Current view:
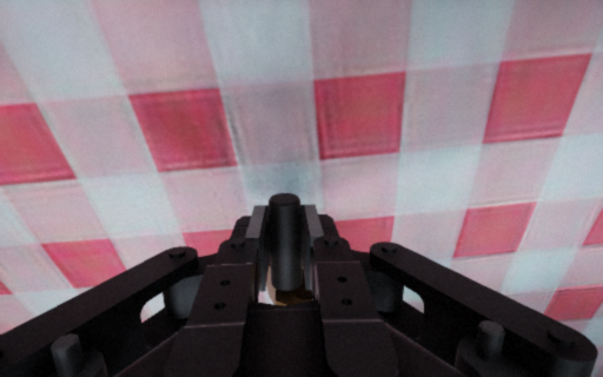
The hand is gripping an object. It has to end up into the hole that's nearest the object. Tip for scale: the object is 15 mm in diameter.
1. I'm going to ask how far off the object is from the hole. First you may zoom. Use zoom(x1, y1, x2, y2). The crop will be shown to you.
zoom(210, 170, 380, 340)
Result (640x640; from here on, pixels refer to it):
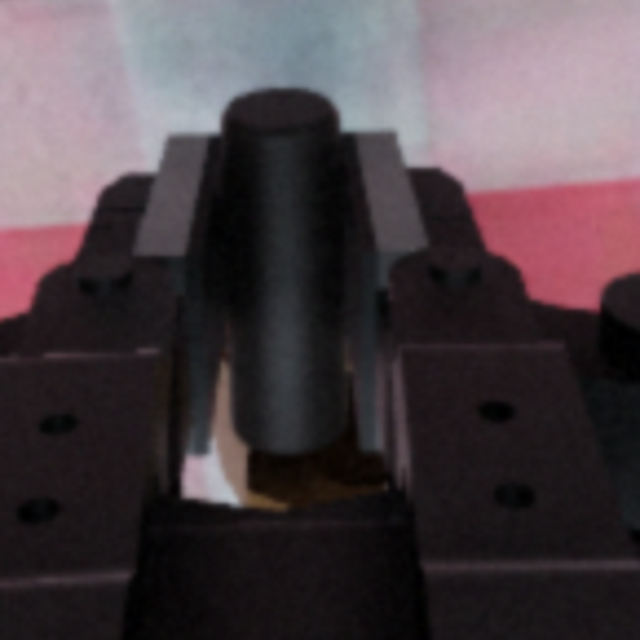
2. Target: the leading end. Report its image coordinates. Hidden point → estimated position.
(289,418)
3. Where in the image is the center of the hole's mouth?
(369,419)
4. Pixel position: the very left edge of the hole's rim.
(290,435)
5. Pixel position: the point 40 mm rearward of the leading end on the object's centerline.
(280,127)
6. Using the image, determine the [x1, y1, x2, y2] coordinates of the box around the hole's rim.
[290, 358, 448, 486]
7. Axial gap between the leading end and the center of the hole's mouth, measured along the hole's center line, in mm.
2.5 mm
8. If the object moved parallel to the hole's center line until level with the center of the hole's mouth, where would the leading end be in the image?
(292,430)
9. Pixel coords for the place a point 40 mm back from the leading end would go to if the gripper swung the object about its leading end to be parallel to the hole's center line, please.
(236,177)
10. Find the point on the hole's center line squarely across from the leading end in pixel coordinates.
(367,406)
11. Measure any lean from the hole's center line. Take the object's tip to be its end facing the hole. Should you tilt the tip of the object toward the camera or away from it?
away
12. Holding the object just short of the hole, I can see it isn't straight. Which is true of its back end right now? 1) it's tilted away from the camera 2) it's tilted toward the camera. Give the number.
1
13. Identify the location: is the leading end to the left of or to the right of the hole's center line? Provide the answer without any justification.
Left
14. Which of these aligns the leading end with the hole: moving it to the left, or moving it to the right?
Right
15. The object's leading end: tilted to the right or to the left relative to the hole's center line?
Left
